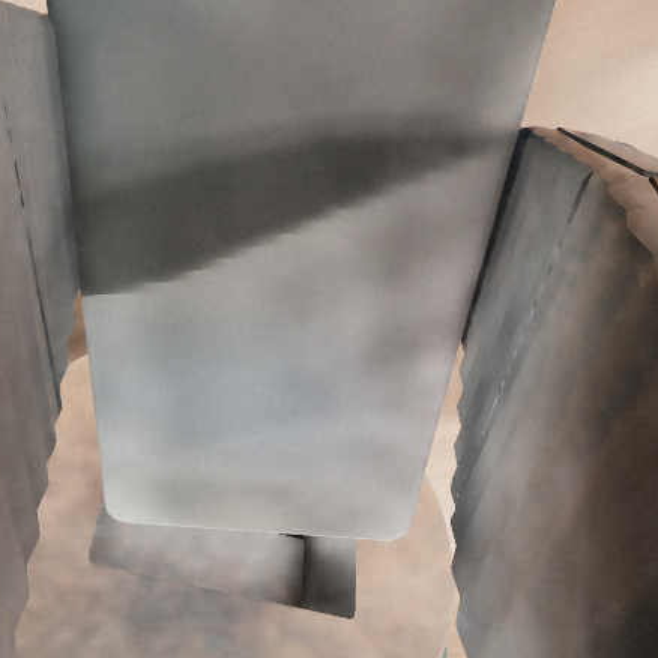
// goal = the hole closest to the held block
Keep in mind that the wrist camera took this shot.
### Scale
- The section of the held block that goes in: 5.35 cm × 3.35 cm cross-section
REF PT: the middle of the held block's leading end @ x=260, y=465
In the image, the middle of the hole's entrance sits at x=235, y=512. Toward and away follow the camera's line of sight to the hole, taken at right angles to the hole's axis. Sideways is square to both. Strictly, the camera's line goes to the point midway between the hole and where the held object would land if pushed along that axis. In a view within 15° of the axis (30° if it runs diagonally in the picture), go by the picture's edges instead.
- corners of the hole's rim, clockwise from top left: x=126, y=414, x=356, y=471, x=356, y=620, x=85, y=562
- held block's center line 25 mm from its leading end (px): x=268, y=366
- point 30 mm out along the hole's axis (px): x=278, y=437
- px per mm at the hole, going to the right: 4.7
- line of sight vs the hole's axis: 31°
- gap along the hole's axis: 19 mm
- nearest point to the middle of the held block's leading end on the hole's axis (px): x=260, y=468
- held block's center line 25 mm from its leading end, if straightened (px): x=302, y=391
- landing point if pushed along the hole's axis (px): x=235, y=509
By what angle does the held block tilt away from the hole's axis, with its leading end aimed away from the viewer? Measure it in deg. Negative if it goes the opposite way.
-5
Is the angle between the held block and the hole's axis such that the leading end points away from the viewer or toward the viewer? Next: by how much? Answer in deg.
toward, 5°
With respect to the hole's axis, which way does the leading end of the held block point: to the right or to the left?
right
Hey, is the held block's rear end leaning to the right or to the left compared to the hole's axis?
left
